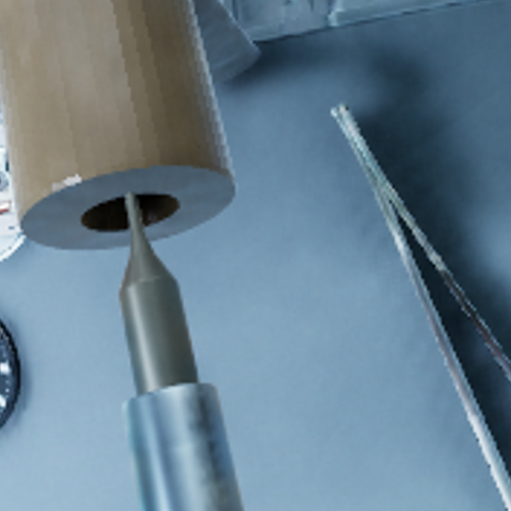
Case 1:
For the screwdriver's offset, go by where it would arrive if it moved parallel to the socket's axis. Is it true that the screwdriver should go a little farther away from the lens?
Yes
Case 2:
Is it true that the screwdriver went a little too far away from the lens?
No
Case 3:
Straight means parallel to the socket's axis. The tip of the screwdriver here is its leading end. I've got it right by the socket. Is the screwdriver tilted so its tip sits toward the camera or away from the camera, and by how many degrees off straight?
Tip away from the camera, 5.5°
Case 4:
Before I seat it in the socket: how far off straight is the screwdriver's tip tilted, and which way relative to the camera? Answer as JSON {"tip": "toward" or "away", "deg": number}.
{"tip": "away", "deg": 5.5}
